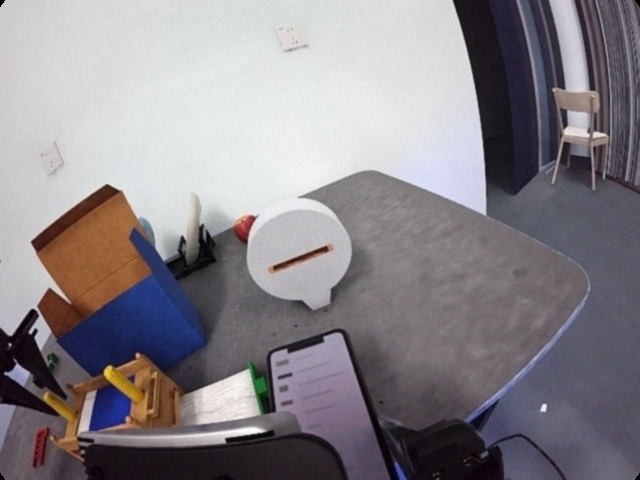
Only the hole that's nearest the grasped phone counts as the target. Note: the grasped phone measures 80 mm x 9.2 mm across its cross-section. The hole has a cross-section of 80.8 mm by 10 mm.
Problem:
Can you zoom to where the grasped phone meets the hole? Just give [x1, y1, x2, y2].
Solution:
[160, 190, 430, 460]
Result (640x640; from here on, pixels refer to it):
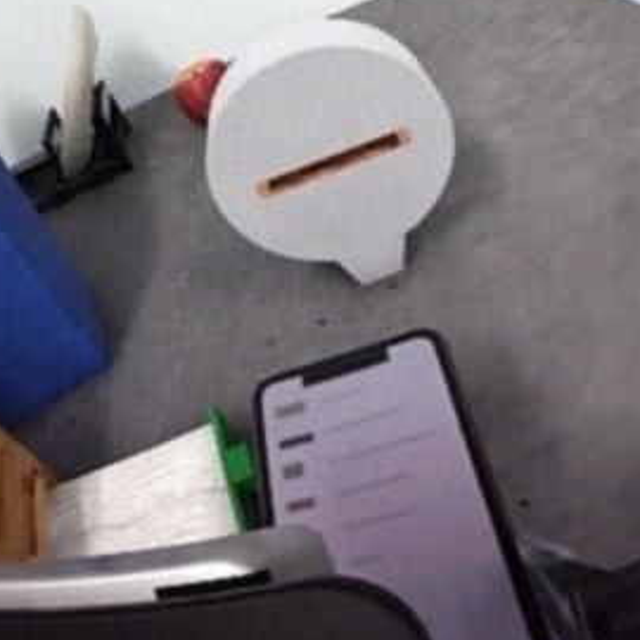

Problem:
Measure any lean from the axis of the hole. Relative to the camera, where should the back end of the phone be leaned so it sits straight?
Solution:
Toward the camera

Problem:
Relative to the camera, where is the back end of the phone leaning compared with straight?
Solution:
Away from the camera

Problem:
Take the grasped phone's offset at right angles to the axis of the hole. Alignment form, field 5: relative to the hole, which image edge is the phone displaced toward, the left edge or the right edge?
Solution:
Left edge

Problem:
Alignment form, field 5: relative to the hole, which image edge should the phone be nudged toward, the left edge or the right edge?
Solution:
Right edge

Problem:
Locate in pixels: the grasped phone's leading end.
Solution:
[345, 356]

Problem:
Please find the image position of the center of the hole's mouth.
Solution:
[333, 163]

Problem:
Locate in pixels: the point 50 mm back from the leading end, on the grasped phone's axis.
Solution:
[368, 467]

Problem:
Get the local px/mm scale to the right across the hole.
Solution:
1.7

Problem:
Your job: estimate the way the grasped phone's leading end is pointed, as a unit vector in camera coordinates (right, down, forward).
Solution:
[-0.19, -0.53, 0.82]

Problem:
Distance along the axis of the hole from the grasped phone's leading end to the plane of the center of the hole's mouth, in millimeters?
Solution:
Unclear at this size: about 120 to 158 mm. A closer look would help.

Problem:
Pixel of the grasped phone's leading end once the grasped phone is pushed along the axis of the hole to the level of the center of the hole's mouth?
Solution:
[306, 167]

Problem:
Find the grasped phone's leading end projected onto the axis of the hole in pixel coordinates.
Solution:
[383, 350]
